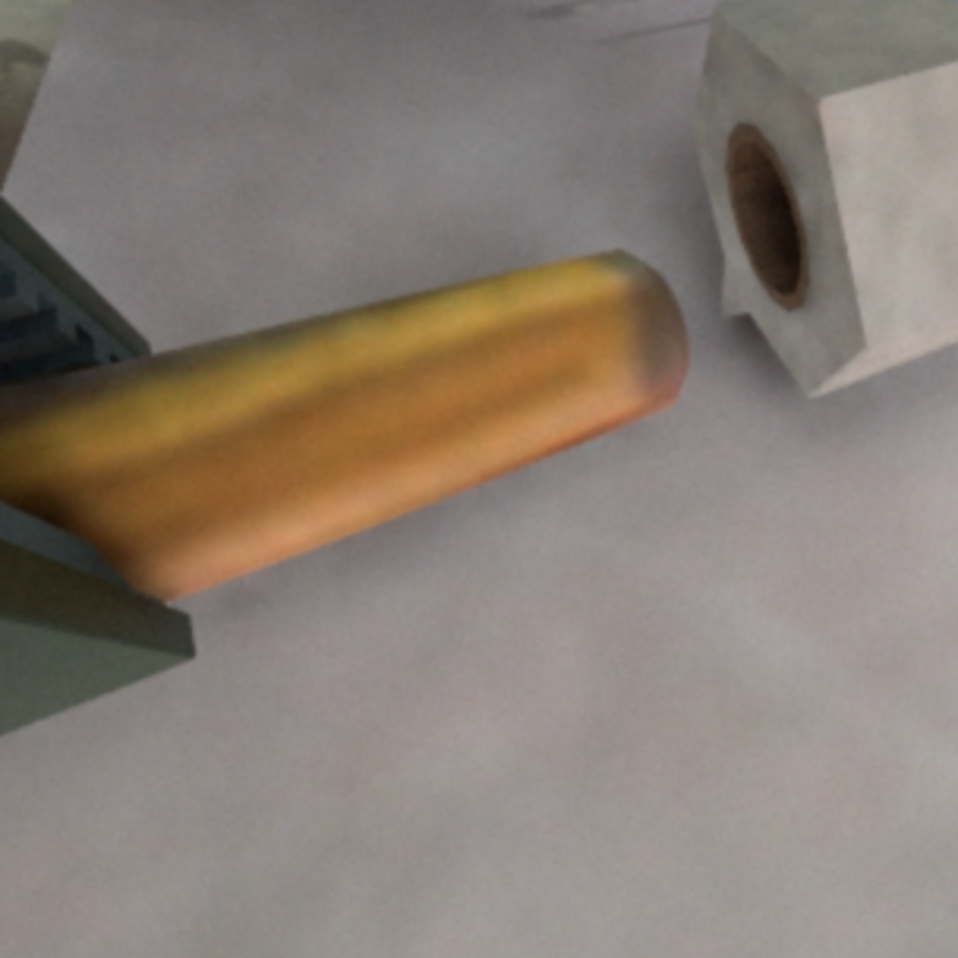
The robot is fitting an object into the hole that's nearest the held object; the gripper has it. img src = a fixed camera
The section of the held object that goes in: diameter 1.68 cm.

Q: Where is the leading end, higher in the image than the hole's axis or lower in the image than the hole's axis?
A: lower
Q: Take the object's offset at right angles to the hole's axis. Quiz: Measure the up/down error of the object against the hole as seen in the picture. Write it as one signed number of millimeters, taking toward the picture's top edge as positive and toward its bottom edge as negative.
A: -7 mm
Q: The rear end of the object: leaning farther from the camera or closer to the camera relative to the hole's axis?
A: closer
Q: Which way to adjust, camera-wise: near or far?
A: Far.
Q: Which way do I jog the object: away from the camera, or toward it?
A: away
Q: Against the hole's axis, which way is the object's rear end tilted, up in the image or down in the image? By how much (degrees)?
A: up, 3.7 degrees
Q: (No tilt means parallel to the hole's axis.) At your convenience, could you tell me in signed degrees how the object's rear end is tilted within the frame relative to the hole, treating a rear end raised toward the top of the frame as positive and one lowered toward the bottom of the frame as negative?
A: +3.7°
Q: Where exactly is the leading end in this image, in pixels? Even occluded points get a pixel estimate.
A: (670, 324)
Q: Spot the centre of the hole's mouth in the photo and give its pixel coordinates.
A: (764, 220)
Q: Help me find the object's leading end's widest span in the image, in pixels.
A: 137 px
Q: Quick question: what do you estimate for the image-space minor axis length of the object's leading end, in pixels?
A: 38 px
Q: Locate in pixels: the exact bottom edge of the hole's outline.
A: (788, 296)
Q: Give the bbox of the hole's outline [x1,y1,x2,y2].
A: [732, 140, 800, 294]
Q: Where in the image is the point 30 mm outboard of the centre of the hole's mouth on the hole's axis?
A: (494, 304)
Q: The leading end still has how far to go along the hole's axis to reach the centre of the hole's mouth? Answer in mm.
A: 15 mm
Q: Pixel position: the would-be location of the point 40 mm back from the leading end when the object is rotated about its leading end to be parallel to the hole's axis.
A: (219, 477)
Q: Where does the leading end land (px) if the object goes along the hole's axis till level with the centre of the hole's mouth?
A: (806, 278)
